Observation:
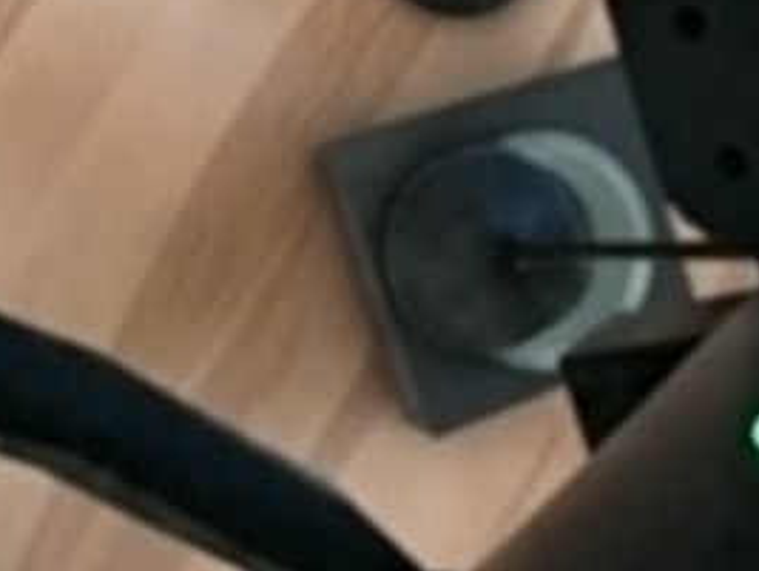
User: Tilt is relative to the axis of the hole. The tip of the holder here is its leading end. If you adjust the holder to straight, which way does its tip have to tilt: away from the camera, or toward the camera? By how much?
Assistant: Away from the camera, 3.3 degrees
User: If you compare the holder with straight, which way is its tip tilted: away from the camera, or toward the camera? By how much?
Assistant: Toward the camera, 3.3 degrees
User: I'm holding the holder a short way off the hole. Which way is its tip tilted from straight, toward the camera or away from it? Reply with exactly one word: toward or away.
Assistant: toward
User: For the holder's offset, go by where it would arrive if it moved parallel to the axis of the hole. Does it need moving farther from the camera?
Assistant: Yes.
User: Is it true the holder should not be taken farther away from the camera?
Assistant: No
